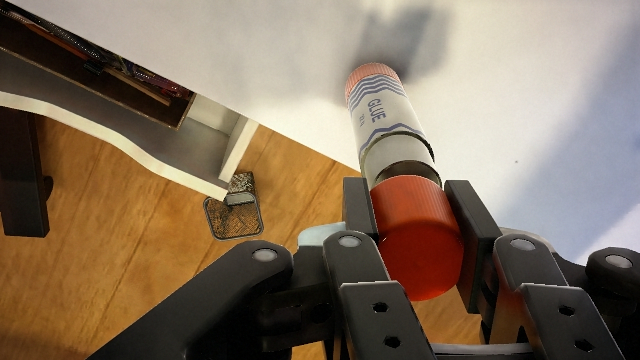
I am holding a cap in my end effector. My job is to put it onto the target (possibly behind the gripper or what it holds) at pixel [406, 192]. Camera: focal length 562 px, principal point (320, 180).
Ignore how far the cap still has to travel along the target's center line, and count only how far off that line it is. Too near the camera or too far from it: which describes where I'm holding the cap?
Too near the camera.
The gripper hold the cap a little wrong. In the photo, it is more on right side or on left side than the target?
Left side
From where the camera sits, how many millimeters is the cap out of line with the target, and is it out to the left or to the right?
2.7 mm, to the left
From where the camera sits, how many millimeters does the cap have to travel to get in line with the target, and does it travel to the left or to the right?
2.7 mm, to the right
